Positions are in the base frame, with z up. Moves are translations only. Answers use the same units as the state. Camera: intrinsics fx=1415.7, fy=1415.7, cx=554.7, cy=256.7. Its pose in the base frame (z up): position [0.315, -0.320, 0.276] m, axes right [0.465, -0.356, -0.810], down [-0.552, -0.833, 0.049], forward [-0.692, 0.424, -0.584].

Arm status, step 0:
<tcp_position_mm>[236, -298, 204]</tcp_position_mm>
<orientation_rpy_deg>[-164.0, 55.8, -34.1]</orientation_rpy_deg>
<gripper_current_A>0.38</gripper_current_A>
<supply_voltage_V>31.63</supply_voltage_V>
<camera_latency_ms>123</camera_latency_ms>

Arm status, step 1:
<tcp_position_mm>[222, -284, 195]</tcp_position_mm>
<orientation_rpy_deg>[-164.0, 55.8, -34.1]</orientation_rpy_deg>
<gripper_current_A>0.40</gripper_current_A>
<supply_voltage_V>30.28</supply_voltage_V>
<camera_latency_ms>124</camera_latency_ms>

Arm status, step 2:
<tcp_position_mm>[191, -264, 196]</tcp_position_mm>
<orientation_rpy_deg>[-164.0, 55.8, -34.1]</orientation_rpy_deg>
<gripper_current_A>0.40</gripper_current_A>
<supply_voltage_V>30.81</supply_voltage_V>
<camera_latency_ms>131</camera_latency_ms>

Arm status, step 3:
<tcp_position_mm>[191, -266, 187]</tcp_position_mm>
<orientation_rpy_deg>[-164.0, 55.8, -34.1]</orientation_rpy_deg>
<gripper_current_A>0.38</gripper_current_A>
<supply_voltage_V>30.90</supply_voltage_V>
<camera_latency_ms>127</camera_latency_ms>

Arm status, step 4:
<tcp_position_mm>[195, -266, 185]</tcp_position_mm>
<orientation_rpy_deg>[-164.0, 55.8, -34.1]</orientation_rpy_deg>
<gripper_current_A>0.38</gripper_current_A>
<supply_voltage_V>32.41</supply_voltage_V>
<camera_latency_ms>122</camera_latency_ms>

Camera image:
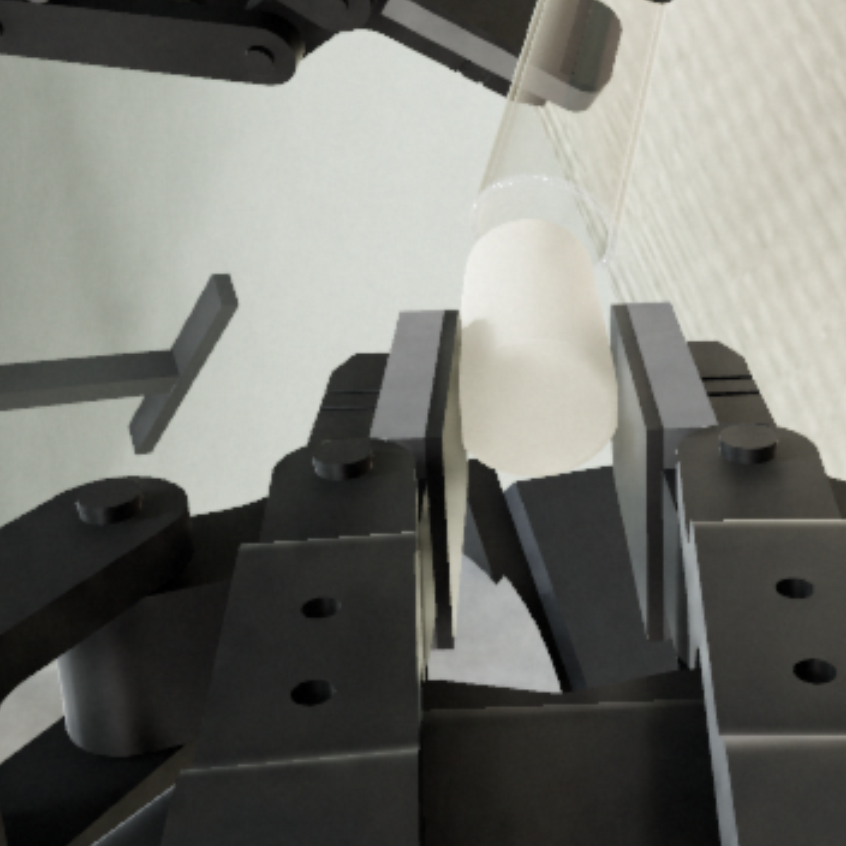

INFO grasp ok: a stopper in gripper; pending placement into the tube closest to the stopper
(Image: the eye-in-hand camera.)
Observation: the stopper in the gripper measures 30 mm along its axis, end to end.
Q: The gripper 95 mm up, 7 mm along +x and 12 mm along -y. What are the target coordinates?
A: [202, -278, 280]

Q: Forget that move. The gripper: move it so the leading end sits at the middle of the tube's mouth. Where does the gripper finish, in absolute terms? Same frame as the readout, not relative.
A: [195, -261, 180]

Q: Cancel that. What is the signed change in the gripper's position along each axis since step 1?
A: [-27, 18, -10]

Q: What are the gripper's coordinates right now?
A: [195, -266, 185]
